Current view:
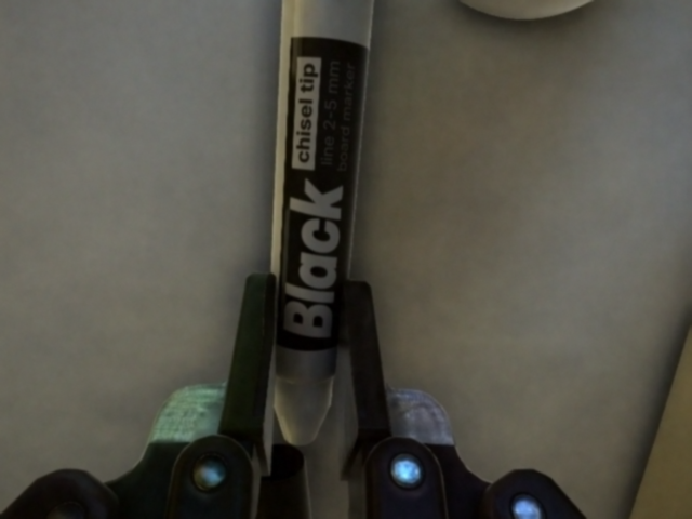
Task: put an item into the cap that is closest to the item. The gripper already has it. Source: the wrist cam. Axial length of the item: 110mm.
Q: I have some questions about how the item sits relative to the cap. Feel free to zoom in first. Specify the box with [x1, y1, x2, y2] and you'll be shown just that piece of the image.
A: [160, 189, 490, 519]
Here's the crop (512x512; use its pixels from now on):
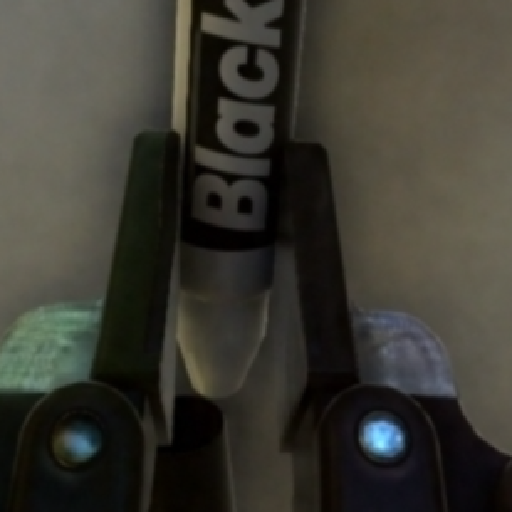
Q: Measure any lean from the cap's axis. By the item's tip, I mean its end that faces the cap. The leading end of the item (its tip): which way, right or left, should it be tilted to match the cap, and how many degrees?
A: Right, 4.5°
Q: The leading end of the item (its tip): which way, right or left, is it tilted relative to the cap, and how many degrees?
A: Left, 4.5°
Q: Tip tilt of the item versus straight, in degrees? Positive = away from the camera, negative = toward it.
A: +1.7°
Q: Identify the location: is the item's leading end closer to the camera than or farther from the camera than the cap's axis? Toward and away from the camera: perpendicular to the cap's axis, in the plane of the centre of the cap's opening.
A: closer
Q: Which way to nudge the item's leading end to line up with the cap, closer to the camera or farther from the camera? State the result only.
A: farther
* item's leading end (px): (216, 382)
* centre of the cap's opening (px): (179, 423)
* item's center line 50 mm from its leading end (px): (236, 85)
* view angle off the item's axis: 53.6 degrees
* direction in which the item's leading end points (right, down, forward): [-0.08, 0.96, 0.26]
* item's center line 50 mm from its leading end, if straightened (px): (208, 82)
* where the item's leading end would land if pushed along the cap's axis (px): (218, 433)
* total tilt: 4.9 degrees
